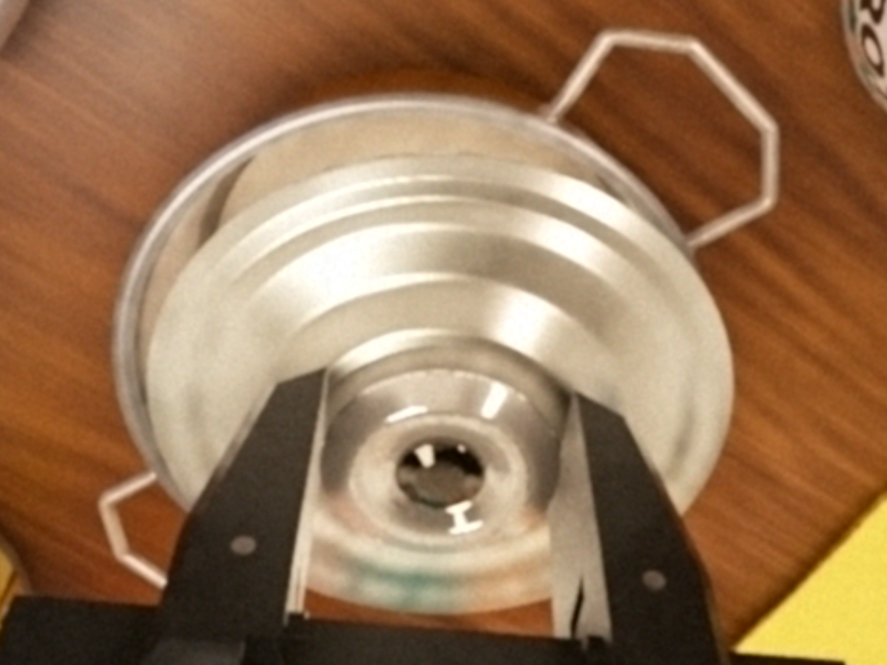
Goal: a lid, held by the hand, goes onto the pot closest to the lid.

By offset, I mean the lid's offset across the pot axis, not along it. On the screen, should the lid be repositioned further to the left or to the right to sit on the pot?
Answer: It should be repositioned further to the left.
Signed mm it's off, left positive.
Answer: -4.4 mm
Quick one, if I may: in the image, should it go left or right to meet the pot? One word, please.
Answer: left
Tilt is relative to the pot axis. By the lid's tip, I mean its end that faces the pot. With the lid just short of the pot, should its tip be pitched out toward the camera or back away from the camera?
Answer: Back away from the camera
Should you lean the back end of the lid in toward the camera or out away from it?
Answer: toward
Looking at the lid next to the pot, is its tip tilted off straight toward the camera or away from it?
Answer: Its tip is tilted off toward the camera.
